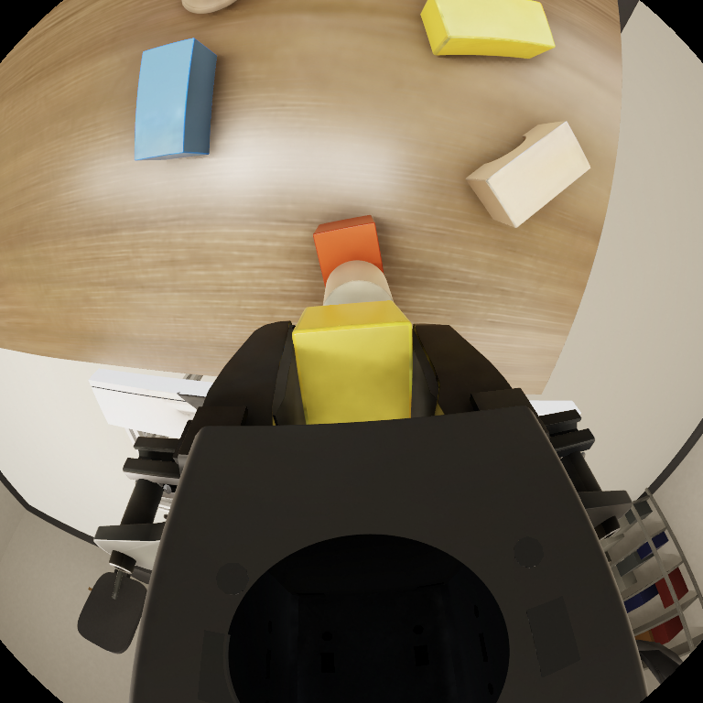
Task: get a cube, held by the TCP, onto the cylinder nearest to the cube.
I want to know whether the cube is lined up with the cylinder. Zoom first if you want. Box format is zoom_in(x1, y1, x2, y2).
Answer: zoom_in(220, 250, 440, 470)
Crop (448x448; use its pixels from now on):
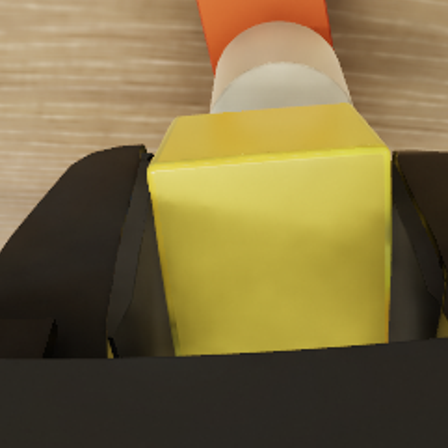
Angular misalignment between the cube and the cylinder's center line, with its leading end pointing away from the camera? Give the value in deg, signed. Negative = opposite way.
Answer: 12
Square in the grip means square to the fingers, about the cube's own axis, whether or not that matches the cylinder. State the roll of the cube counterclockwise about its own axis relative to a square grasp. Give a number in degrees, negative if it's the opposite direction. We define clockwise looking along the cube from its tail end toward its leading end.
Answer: 1
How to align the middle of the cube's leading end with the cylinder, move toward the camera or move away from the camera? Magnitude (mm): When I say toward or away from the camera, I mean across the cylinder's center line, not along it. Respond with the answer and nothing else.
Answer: toward, 0.5 mm
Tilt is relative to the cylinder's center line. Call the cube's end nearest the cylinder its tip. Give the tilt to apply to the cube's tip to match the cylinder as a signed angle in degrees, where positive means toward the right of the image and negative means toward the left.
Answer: +2°
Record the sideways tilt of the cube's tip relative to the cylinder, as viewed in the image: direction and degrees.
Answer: Left, 2°
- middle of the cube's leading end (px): (269, 195)
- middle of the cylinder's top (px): (282, 135)
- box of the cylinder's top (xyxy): [206, 63, 357, 200]
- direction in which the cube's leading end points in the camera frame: [-0.03, -0.33, 0.94]
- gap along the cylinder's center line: 21.6 mm
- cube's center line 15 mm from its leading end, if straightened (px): (270, 247)
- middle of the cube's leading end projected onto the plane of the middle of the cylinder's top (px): (267, 138)
